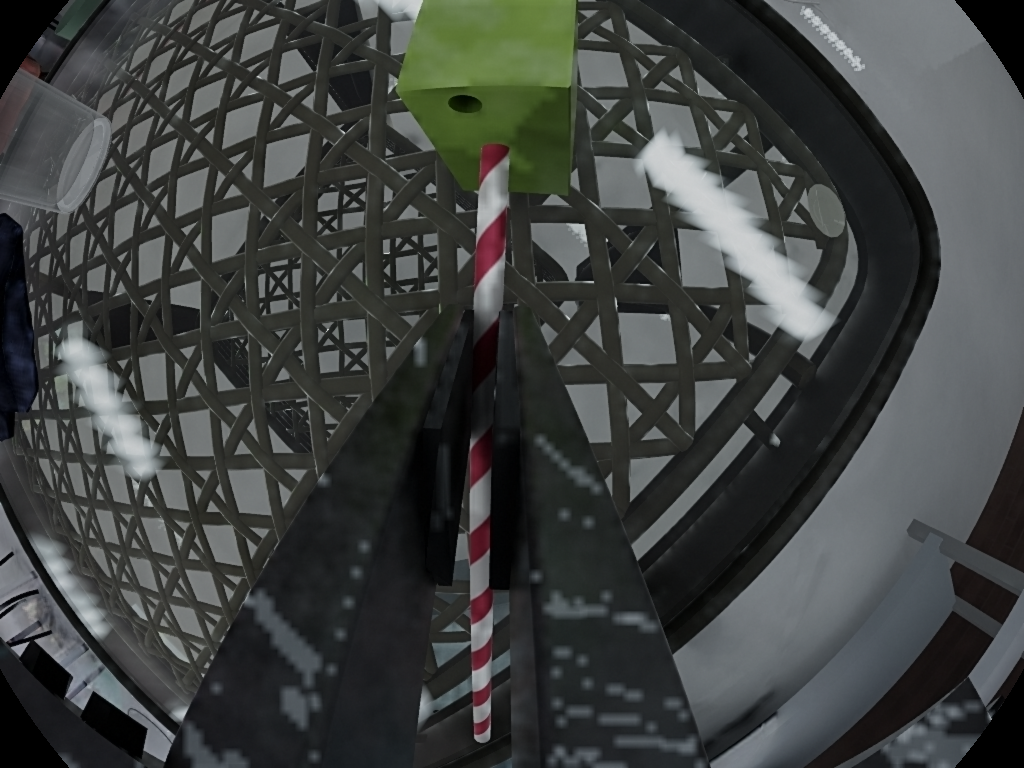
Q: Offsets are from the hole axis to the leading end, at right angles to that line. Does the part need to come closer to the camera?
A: Yes.

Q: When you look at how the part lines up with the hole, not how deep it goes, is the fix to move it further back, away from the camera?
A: No

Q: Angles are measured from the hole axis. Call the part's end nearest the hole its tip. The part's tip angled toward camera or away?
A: toward

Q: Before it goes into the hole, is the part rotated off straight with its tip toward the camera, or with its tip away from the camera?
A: It's rotated with its tip toward the camera.

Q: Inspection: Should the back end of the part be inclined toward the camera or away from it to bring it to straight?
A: The back end should be inclined 5° toward the camera.

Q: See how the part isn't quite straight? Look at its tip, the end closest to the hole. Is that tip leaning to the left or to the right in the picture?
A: Left

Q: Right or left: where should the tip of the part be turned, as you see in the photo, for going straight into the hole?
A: right

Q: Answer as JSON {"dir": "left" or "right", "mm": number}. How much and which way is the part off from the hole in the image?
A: {"dir": "right", "mm": 8.3}

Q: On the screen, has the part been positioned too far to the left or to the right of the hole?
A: It has been positioned too far to the right.
